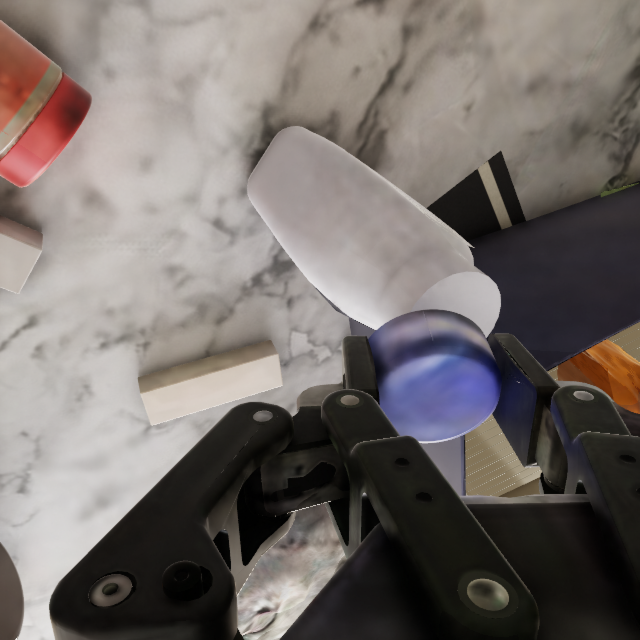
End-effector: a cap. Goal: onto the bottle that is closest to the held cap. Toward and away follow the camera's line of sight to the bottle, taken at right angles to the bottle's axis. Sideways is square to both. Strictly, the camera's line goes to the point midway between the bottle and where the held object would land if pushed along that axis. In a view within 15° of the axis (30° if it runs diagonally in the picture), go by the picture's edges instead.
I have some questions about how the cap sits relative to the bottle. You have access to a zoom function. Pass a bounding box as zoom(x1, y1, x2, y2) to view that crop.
zoom(240, 140, 600, 500)
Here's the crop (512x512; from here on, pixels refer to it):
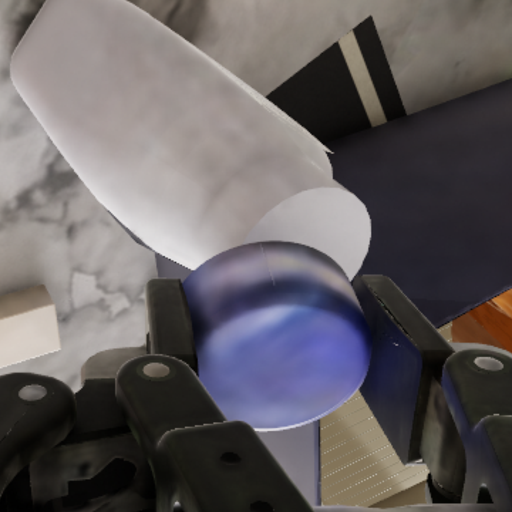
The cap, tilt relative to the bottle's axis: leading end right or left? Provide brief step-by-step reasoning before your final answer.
Leading end at (260, 313)
10 mm back along its center line: (268, 347)
If it were straight, that would be at (285, 341)
The difference has a component of 16.1 px left
At about 5.02 px/mm, that's 16.1 / 5.02 = 3.2 mm
Its tail end leans asin(3.2 / 10) = 19° that way, so its leading end points right
Answer: Right
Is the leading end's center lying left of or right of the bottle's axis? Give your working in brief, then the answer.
Leading end at (260, 313), bottle at (302, 259)
Gap along the axis ≈ 11.3 mm
Pushed straight on, it lands at (234, 284)
Its miss has a component of 65.9 px left
Scale that way ≈ 4.53 px/mm
Offset = 65.9 / 4.53 = 14.5 mm
Answer: Left
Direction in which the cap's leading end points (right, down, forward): [-0.01, -0.62, 0.79]
